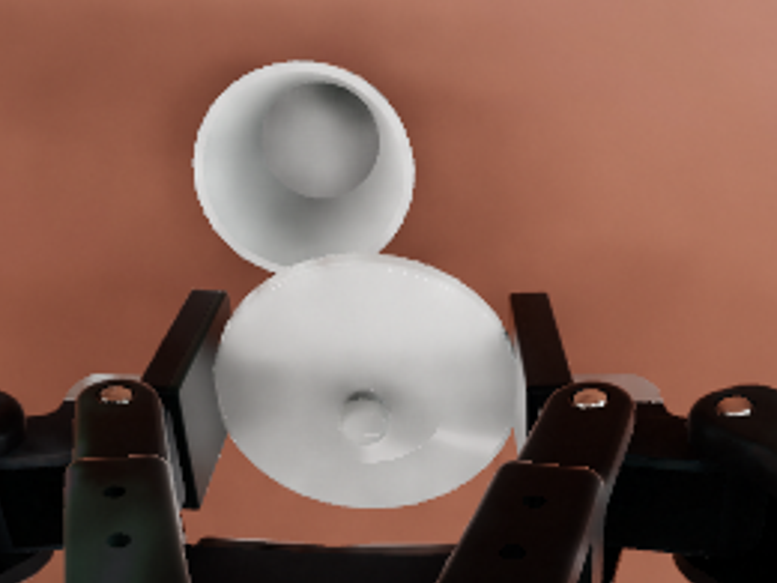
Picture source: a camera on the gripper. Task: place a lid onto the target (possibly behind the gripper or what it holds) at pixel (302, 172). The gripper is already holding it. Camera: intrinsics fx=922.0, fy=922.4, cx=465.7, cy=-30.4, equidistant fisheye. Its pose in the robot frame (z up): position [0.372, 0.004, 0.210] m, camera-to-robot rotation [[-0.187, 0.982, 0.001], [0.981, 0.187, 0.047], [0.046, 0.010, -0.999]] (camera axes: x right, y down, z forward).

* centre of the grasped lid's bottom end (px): (366, 383)
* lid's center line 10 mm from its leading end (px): (364, 417)
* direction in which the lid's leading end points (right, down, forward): [-0.06, -0.15, 0.99]
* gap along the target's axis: 28.9 mm
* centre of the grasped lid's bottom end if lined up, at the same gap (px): (279, 212)
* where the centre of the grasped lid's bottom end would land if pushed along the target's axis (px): (375, 320)
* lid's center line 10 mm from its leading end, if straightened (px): (363, 410)
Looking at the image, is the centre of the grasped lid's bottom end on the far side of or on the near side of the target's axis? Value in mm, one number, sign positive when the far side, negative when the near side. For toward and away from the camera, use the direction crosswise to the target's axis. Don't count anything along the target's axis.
+25.3
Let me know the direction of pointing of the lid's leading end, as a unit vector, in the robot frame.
[-0.14, -0.04, -0.99]
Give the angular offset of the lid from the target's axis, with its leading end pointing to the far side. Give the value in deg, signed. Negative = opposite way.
-8
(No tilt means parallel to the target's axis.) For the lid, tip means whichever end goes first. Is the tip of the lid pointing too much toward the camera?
Yes
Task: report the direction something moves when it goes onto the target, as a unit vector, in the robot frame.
[0.00, 0.00, -1.00]
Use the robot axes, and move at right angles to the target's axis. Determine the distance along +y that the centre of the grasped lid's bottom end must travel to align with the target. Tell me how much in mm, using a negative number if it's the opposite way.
-18.8
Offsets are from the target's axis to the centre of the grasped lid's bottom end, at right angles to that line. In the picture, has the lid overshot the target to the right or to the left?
It has overshot to the right.
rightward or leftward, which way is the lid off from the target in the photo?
rightward
